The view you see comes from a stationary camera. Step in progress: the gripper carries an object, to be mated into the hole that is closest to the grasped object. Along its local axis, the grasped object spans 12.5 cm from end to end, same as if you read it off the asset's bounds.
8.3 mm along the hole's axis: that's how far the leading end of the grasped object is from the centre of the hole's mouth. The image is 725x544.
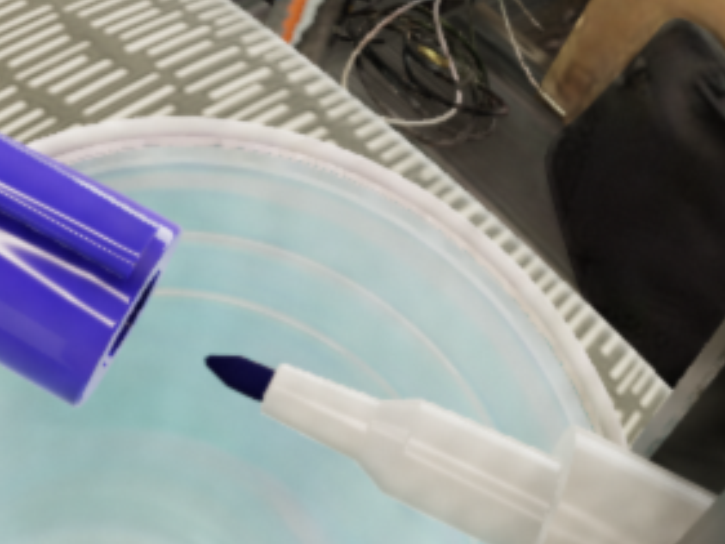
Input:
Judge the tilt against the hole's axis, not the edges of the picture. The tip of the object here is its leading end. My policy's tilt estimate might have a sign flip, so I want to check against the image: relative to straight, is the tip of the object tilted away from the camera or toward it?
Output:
The tip is tilted away from the camera.

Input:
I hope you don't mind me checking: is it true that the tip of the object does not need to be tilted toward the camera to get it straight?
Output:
No

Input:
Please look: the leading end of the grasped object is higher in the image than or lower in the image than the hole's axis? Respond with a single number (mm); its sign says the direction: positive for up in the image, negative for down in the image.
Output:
-0.1

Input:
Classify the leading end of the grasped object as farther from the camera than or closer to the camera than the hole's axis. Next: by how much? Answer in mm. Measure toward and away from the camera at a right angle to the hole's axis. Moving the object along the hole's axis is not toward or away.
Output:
Can't tell exactly from this view: somewhere between 2.0 mm farther and 16.0 mm farther. A closer look or another angle would help.

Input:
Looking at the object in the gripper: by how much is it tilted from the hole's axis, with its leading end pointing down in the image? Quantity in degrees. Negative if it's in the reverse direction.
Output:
6

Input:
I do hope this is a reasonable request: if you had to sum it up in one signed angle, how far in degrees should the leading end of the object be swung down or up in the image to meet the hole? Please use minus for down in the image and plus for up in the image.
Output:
+6°
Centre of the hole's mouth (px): (131, 315)
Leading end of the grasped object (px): (204, 358)
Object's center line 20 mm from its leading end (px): (380, 435)
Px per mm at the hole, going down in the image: 10.0
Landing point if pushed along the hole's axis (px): (134, 319)
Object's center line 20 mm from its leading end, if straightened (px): (368, 453)
